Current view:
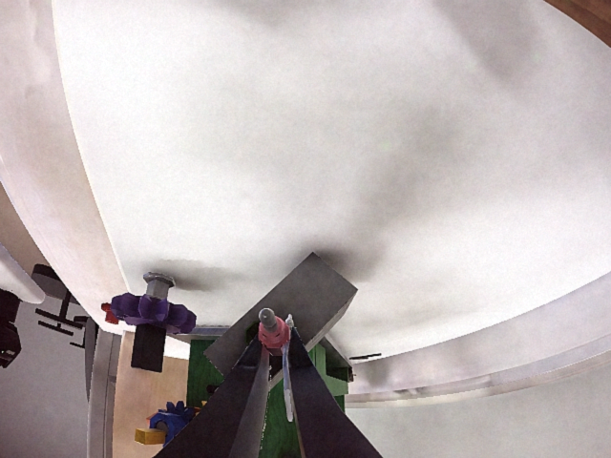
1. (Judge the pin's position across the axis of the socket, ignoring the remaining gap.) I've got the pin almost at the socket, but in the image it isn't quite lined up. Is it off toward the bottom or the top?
bottom
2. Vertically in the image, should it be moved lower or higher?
Higher
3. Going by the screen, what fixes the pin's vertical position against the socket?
Bring it higher
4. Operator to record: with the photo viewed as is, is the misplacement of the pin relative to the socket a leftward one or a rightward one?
Rightward
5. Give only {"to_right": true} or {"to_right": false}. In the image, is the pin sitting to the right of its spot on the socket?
{"to_right": true}
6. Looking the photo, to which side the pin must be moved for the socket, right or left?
Left
